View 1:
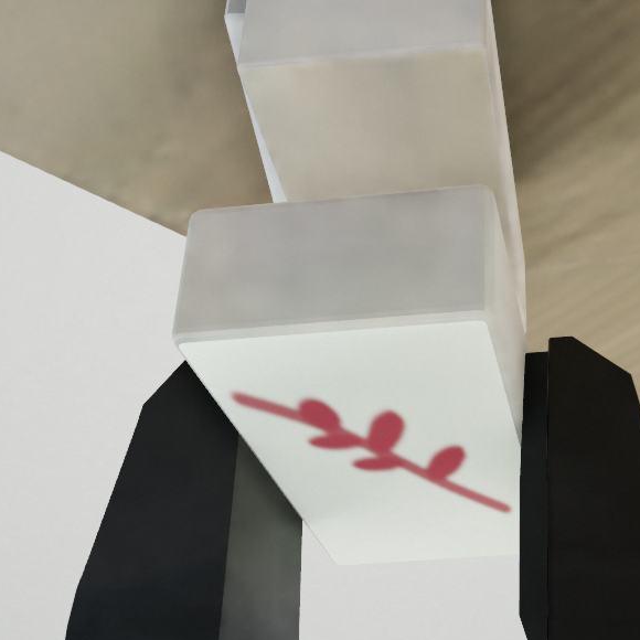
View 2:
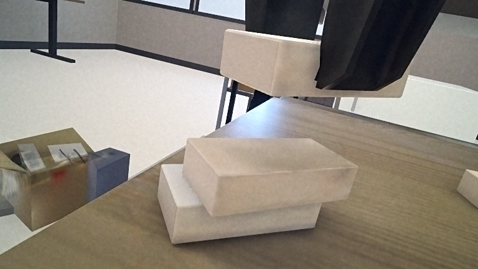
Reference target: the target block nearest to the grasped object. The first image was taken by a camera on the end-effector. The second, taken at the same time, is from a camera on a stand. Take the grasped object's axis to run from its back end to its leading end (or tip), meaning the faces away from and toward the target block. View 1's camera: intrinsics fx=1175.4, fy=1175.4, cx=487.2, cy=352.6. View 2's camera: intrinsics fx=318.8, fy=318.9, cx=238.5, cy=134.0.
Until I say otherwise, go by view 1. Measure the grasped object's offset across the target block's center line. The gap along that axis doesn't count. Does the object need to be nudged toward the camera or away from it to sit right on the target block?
Away from it
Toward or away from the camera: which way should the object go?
Away from the camera
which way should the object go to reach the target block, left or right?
left
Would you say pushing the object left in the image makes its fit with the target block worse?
No
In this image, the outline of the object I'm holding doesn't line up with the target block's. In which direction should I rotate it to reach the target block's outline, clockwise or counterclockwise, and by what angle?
Clockwise, 2.1°.
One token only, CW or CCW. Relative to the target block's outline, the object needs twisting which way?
CW
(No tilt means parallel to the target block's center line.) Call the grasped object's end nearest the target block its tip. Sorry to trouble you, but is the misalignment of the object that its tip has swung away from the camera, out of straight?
No
